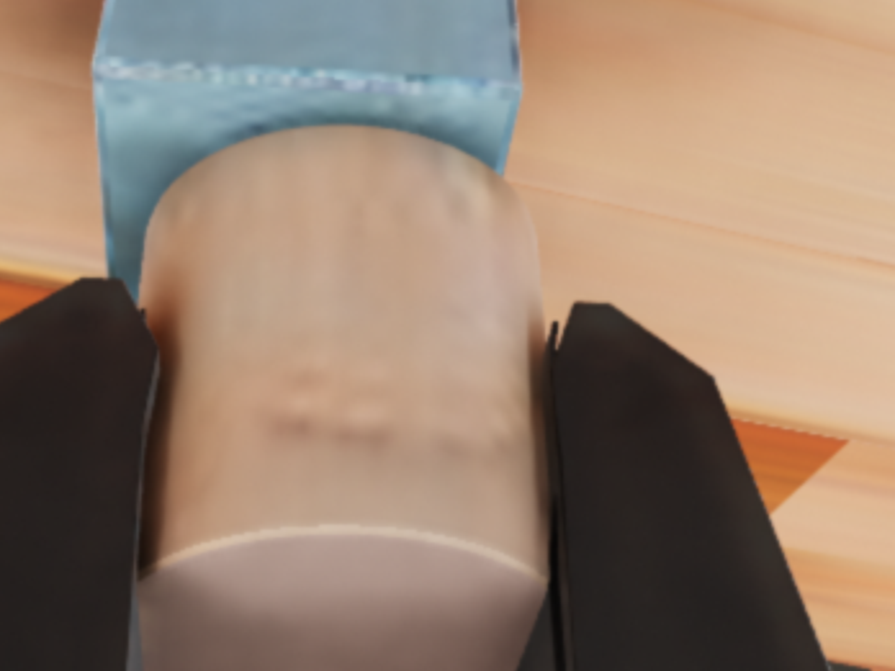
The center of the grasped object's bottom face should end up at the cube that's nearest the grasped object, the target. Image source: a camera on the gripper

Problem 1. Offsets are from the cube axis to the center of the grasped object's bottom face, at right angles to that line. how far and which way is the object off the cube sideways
3.3 mm right
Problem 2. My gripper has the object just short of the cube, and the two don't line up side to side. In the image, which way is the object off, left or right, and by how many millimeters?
Right, 3.3 mm
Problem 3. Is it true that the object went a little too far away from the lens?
Yes
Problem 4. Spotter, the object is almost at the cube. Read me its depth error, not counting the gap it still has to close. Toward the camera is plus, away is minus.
-2.5 mm
